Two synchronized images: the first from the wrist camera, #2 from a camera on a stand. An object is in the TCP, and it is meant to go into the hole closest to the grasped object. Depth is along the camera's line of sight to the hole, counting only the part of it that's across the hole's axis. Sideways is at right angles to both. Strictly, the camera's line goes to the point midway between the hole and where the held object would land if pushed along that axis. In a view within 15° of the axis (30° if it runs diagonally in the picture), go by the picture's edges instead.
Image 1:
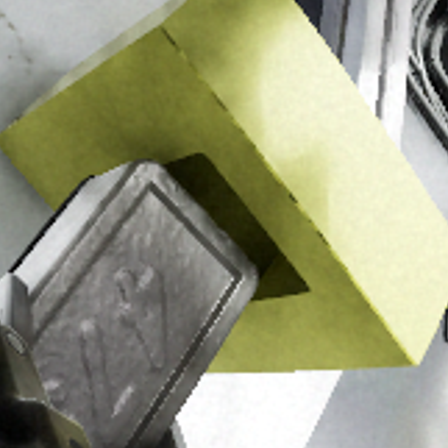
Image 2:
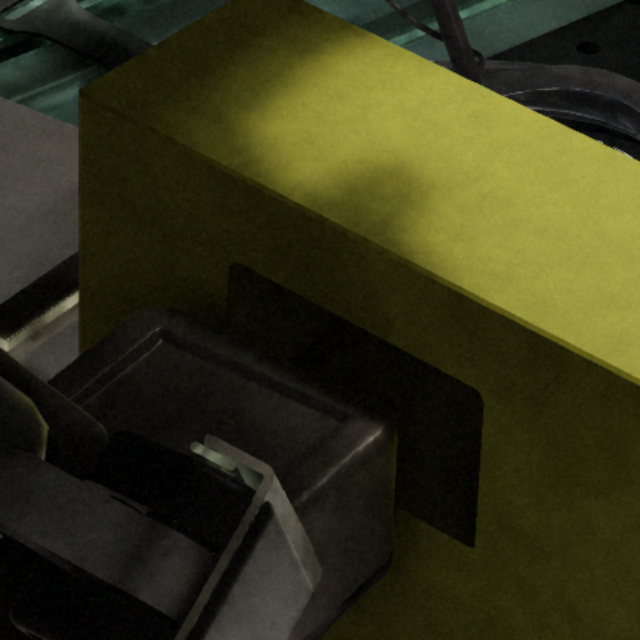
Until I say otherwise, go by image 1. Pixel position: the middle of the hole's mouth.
x=223, y=232
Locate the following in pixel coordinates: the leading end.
x=178, y=218
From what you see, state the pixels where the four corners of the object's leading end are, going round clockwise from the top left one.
x=99, y=173, x=153, y=149, x=262, y=264, x=200, y=275
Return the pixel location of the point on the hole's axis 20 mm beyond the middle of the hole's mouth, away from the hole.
x=185, y=282
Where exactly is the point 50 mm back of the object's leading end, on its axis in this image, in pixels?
x=79, y=360
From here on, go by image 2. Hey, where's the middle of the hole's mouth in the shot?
x=348, y=401
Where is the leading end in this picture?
x=279, y=419
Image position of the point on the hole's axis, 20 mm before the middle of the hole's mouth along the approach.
x=263, y=460
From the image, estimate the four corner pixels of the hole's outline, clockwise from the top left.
x=224, y=254, x=485, y=393, x=474, y=550, x=220, y=408
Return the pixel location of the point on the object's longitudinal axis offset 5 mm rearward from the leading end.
x=260, y=436
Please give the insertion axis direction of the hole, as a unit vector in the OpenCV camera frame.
[0.66, -0.42, 0.62]
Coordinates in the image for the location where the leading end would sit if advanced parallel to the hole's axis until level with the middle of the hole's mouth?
x=295, y=408
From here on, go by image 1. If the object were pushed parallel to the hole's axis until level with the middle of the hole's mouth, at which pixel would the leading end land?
x=186, y=209
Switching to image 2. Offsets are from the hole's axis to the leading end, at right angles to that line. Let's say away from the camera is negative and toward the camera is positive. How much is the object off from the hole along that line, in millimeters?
-12.0 mm
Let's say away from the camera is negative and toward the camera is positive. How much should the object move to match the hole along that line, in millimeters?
+12.0 mm
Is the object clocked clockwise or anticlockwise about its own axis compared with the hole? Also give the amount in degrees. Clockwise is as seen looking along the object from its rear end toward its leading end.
0 degrees
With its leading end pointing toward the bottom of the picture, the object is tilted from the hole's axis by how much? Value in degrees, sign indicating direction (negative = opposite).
-5
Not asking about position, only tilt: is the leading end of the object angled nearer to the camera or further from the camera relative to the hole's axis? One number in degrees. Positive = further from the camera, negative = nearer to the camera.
2
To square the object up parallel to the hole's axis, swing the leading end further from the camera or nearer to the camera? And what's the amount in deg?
nearer, 2 degrees
